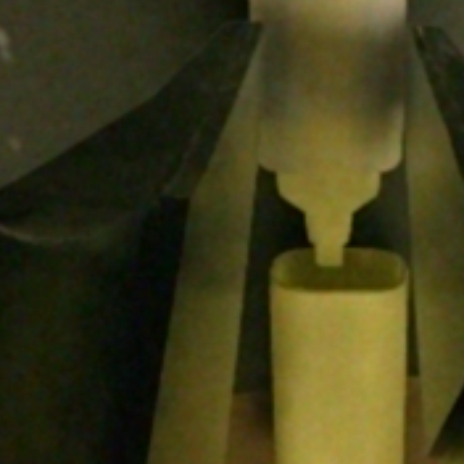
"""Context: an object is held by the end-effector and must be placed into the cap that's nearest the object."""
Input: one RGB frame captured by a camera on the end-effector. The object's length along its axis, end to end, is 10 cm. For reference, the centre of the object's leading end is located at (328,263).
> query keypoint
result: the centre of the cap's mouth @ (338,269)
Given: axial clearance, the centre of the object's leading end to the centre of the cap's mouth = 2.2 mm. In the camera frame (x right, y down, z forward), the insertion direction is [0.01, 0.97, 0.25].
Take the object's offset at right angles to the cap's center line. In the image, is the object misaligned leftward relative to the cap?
Yes
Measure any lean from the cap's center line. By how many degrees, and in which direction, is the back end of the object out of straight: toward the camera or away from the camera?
9°, toward the camera
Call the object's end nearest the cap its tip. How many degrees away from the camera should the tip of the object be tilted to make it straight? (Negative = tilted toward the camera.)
-9°
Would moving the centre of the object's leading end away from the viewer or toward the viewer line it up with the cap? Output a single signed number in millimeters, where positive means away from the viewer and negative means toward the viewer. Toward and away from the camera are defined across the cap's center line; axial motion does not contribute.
1.7
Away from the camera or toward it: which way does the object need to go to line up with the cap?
away
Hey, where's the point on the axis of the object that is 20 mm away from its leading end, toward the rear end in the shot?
(328,164)
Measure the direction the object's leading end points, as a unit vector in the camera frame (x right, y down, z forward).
[0.00, 0.92, 0.40]
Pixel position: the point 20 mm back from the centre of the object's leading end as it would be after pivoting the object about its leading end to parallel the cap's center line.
(328,154)
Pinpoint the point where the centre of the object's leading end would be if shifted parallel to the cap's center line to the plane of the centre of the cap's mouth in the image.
(328,274)
